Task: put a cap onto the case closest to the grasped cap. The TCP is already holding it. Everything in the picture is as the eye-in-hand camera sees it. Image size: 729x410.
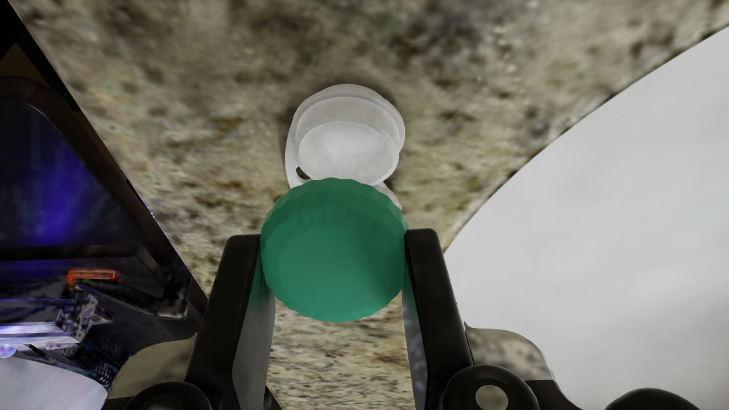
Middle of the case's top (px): x=346, y=156
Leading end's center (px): x=336, y=243
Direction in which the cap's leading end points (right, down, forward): [0.02, -0.50, 0.87]
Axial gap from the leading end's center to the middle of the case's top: 29.1 mm
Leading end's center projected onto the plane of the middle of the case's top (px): x=346, y=145

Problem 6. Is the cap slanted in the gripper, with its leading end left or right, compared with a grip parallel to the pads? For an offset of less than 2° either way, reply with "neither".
Right

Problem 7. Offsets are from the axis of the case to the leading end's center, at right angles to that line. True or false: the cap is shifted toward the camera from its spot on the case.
True

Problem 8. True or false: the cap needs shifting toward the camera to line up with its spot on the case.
False

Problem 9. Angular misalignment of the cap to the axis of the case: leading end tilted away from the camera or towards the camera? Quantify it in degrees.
22° away
